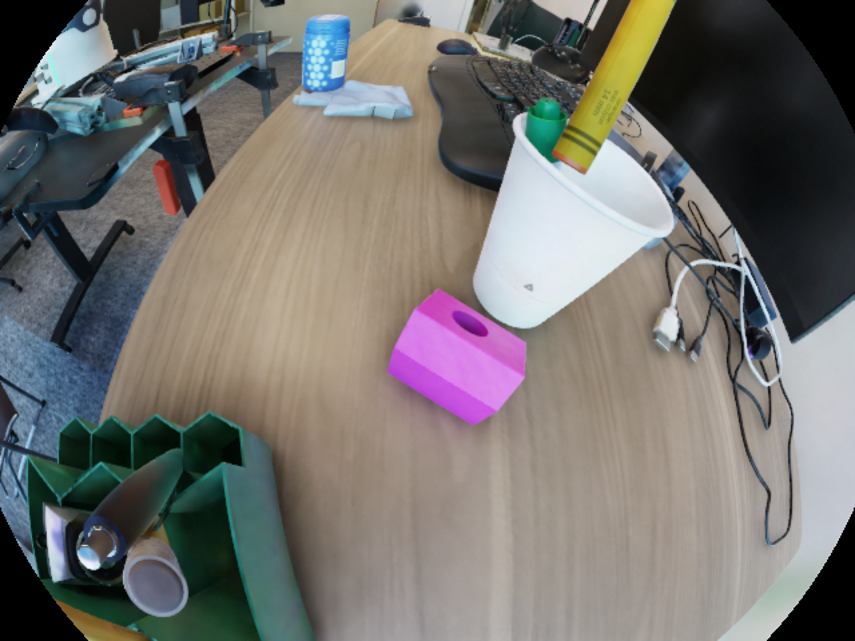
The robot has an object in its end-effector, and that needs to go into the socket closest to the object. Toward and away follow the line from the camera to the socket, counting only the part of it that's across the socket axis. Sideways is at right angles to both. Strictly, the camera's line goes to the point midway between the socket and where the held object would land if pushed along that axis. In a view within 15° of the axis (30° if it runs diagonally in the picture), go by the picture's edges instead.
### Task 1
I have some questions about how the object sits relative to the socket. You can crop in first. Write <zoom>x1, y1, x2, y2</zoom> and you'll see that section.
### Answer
<zoom>270, 0, 750, 480</zoom>
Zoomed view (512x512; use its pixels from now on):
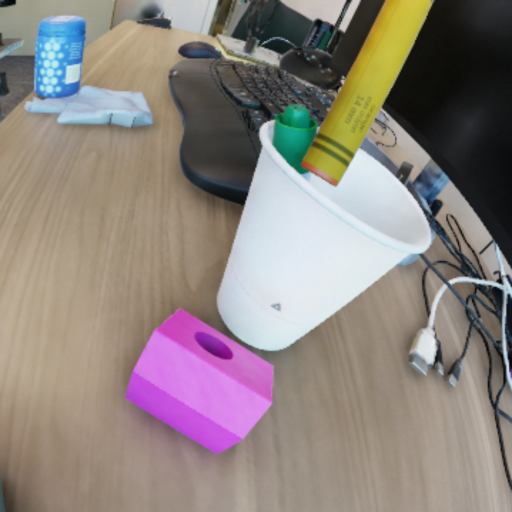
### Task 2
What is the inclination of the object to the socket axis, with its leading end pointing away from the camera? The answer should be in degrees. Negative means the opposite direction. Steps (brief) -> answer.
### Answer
If it were straight, the object would be seen about 102° from end-on
It's seen about 91° from end-on
Its tail end leans 102 - 91 = 11° toward the camera, so its leading end points away from the camera
Final answer: 11
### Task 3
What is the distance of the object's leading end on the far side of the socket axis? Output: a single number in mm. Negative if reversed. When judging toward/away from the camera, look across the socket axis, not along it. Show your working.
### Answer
Leading end at (318, 176), socket at (213, 345)
Gap along the axis ≈ 80.5 mm
Pushed straight in, it lands at (214, 348)
Its miss has a component of 2.6 px toward the camera
Scale that way ≈ 0.88 px/mm
Offset = 2.6 / 0.88 = 3.0 mm
Final answer: -3.0
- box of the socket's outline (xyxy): [194, 331, 233, 359]
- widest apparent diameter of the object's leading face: 42 px
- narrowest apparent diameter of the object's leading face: 1 px
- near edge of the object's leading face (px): (318, 176)
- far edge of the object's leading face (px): (317, 176)
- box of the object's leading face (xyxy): [299, 165, 336, 187]
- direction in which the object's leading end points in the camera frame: [-0.37, 0.72, 0.58]
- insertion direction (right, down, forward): [-0.45, 0.79, 0.42]
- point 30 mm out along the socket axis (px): (251, 285)
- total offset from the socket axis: 3.2 mm
